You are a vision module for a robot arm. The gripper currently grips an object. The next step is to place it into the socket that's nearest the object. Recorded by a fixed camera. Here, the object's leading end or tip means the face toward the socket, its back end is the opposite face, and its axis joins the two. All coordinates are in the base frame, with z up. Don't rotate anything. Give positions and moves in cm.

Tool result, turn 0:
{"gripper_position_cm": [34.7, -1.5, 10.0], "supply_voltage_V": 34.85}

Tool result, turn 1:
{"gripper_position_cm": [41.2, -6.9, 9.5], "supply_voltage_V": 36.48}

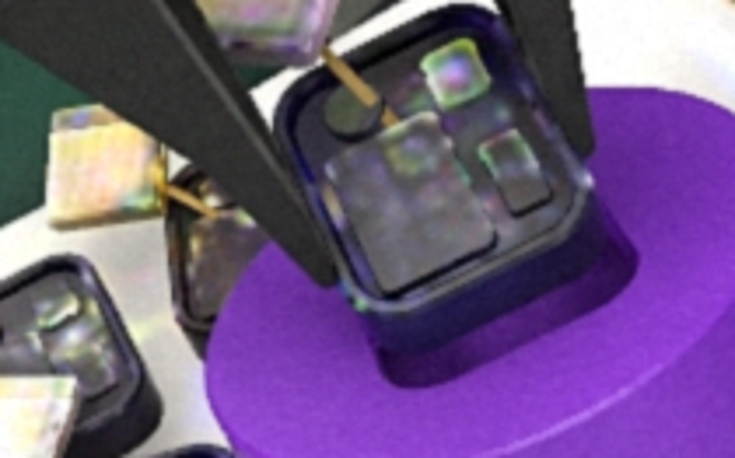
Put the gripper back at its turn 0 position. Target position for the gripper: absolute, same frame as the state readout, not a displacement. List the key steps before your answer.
Now at [41.2, -6.9, 9.5]
Move by [-6.5, 5.4, 0.5]
x: 41.2 - 6.5 = 34.7
y: -6.9 + 5.4 = -1.5
z: 9.5 + 0.5 = 10.0
Answer: [34.7, -1.5, 10.0]
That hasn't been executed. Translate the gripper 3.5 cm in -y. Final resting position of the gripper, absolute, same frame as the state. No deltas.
[41.2, -10.4, 9.5]
